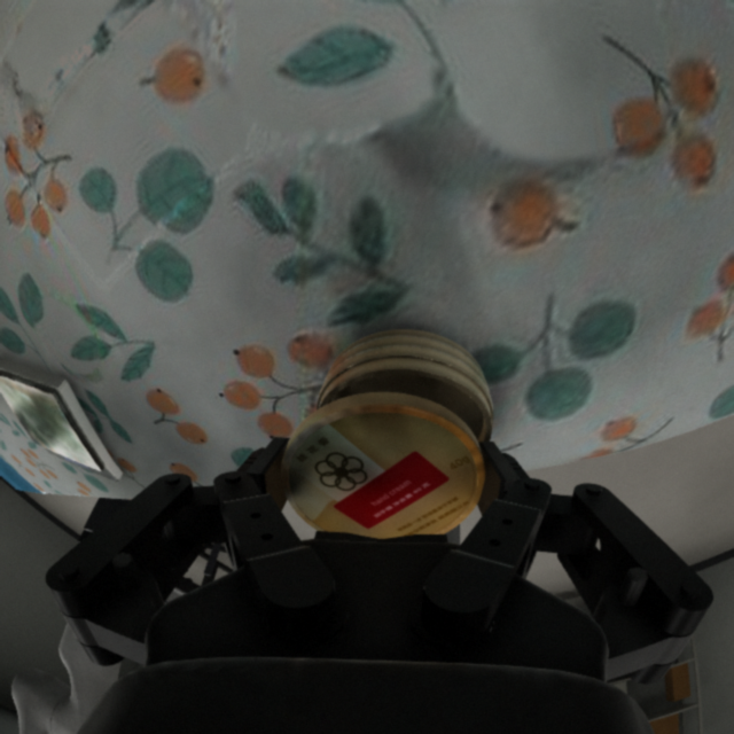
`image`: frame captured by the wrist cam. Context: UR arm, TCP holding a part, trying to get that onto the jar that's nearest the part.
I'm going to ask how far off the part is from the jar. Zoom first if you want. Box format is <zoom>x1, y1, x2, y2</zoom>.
<zoom>120, 230, 530, 640</zoom>
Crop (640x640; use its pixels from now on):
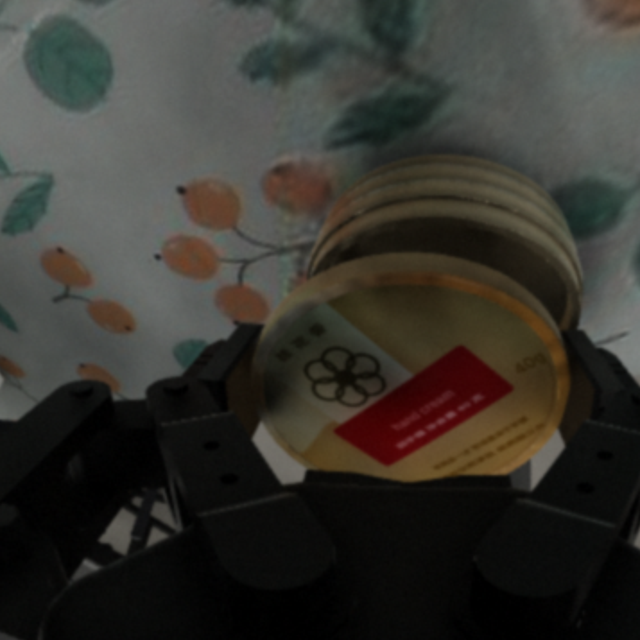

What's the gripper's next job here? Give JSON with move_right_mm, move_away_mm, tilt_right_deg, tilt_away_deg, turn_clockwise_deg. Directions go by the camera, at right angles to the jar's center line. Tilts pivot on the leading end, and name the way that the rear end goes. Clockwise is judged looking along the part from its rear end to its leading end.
{"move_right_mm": 6.4, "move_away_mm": -0.9, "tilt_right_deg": -4, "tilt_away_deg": 14, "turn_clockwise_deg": 0}

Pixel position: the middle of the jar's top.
x=442, y=321

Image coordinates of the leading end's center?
x=410, y=384

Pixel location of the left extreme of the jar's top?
x=305, y=308

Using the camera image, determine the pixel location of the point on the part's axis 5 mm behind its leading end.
x=410, y=399

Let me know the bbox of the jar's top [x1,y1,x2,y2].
[305, 217, 580, 393]

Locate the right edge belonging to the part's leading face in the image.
x=562, y=387

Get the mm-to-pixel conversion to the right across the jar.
3.9

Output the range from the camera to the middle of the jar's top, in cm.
15.2 cm

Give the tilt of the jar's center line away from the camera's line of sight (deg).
51°

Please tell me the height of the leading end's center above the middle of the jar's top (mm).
19.8 mm

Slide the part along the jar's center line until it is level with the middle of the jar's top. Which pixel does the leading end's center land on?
x=417, y=321
